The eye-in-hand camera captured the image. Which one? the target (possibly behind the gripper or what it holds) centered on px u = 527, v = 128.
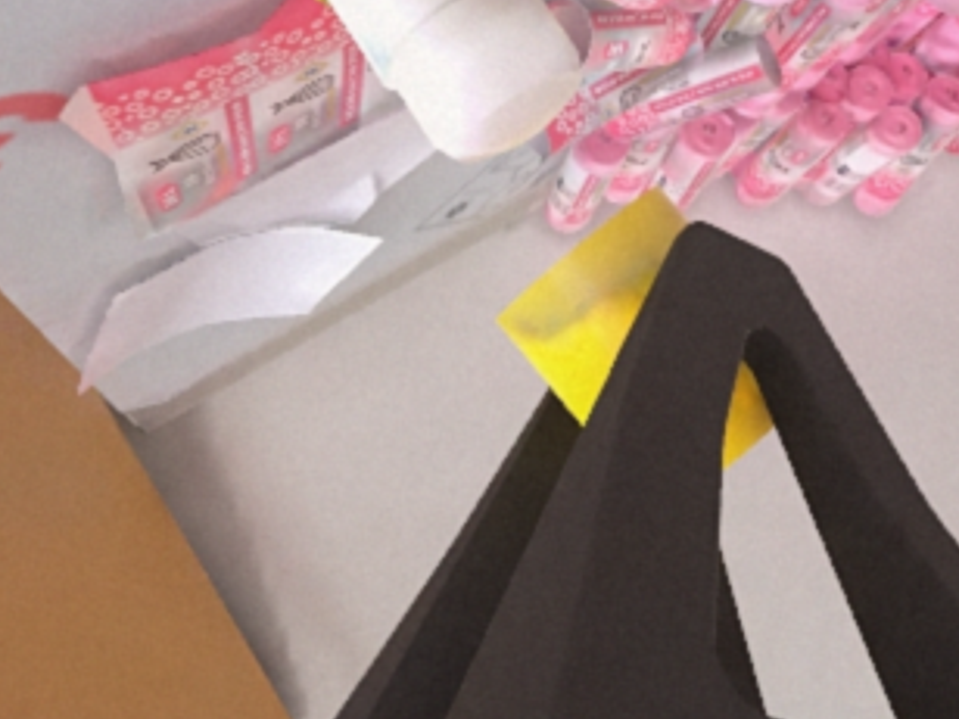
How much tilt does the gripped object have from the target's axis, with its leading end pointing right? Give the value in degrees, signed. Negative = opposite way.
-5
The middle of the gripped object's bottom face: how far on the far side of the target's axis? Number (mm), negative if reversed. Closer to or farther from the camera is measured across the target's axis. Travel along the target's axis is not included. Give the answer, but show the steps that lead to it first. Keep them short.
Leading end at (577, 252), target at (527, 128)
Gap along the axis ≈ 15.1 mm
Pushed straight on, it lands at (510, 154)
Its miss has a component of 11.7 px away from the camera
Scale that way ≈ 2.1 px/mm
Offset = 11.7 / 2.1 = 5.6 mm
Answer: 5.6
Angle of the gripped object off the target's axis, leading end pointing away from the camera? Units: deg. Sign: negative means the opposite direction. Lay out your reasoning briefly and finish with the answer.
If it were straight, the gripped object would be seen about 82° from end-on
It's seen about 87° from end-on
Its rear end leans 87 - 82 = 5° away from the camera, so its leading end points towards the camera
Answer: -5
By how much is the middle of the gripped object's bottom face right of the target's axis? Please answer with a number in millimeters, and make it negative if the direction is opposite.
-3.6
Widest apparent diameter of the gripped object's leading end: 210 px
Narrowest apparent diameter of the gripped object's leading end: 10 px
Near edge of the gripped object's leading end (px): (573, 248)
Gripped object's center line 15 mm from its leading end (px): (656, 347)
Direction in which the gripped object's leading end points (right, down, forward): [-0.64, -0.76, 0.10]
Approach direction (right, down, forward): [-0.55, -0.81, 0.19]
